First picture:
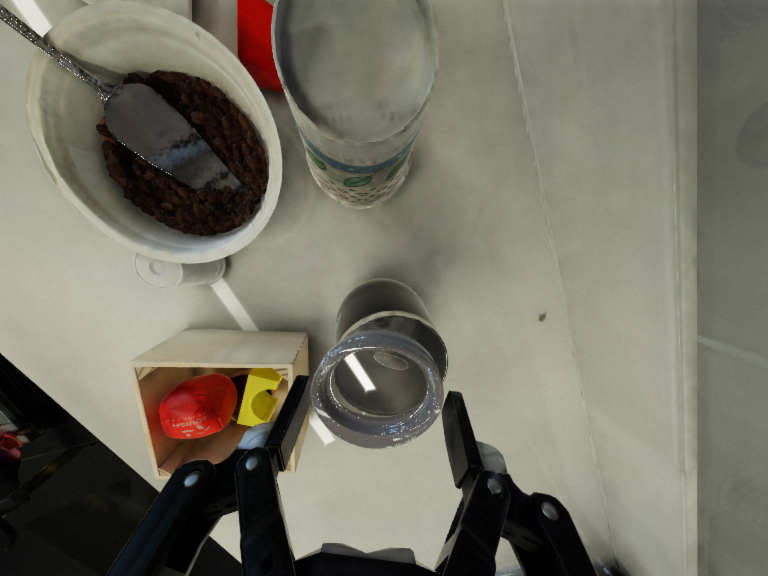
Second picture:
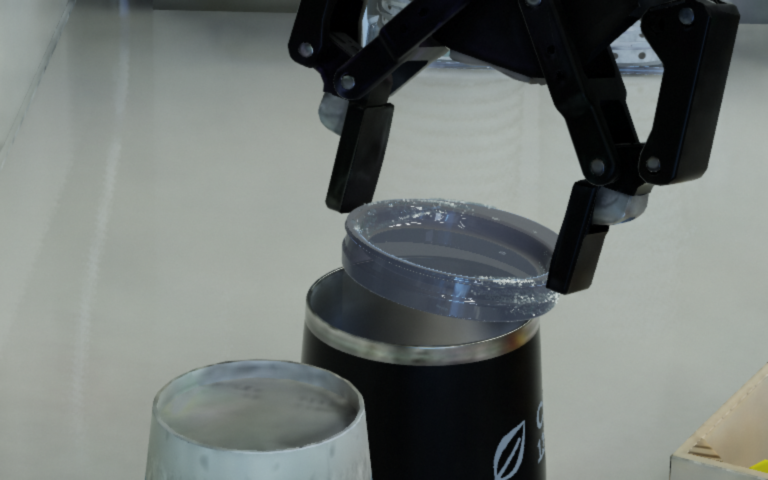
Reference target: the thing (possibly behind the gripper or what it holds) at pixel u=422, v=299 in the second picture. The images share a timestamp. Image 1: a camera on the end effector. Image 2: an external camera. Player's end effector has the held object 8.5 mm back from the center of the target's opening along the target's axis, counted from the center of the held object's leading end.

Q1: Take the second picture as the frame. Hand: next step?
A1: Tilt the held object's rear end 9 deg to the left and 3 deg toward the viewer, pivoting on its leading end. Shift the held object 8.9 mm to the left and 3.8 mm away from the viewer. Then slide it straight in.

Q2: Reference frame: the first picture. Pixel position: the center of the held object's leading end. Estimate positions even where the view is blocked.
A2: [378, 378]

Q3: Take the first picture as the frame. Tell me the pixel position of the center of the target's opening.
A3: [391, 369]

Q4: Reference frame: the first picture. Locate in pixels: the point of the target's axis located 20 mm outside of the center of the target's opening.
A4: [396, 389]

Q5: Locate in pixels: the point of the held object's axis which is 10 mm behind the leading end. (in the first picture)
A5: [377, 390]

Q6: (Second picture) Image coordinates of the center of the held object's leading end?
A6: [449, 281]

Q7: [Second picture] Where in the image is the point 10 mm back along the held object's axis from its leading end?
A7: [455, 254]

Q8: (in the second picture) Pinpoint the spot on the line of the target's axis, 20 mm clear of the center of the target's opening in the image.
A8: [424, 245]

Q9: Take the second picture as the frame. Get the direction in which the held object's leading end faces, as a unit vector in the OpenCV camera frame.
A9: [-0.18, 0.93, 0.32]

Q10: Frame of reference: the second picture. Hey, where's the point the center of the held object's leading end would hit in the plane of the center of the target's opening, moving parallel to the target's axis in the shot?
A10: [448, 305]

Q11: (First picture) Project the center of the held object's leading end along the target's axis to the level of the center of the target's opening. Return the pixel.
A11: [377, 369]
